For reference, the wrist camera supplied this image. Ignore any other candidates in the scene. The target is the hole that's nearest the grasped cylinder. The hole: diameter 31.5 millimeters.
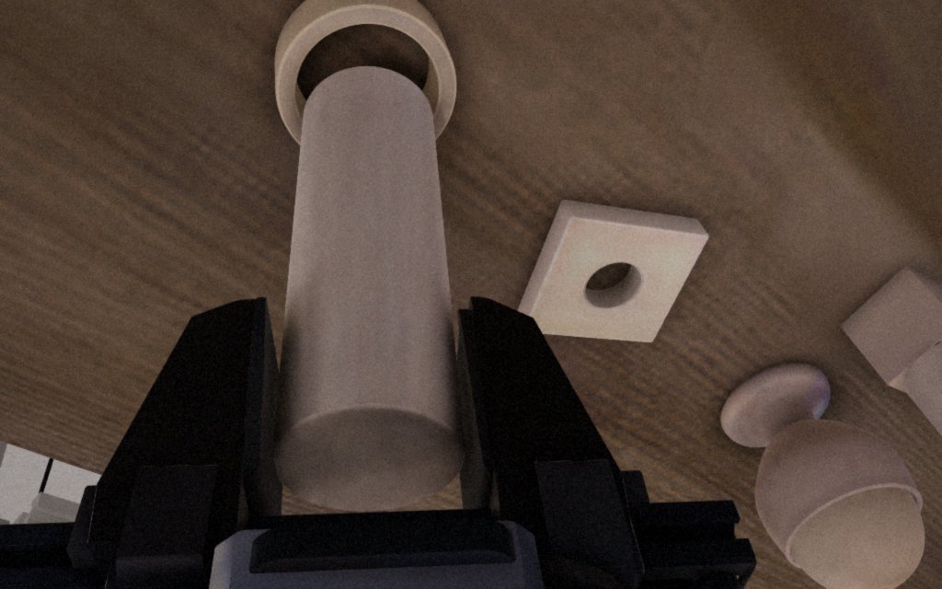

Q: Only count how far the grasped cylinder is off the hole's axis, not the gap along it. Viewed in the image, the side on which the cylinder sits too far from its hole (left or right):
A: Left
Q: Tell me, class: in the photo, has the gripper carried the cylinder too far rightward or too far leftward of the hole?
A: It has carried it too far leftward.
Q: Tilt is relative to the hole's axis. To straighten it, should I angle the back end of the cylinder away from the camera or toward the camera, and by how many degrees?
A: Toward the camera, 5 degrees
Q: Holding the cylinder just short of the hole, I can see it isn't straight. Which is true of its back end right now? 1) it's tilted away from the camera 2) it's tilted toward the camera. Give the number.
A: 1
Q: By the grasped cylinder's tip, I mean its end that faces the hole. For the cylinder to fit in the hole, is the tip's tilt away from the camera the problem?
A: No
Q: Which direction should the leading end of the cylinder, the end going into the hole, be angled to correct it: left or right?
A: left
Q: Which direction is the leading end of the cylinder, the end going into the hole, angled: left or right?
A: right
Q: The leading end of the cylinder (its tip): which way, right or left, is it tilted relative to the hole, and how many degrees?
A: Right, 6°
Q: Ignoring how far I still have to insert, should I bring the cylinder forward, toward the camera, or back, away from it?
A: I should bring it forward.
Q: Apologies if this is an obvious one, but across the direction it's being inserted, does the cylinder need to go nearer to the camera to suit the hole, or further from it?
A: nearer
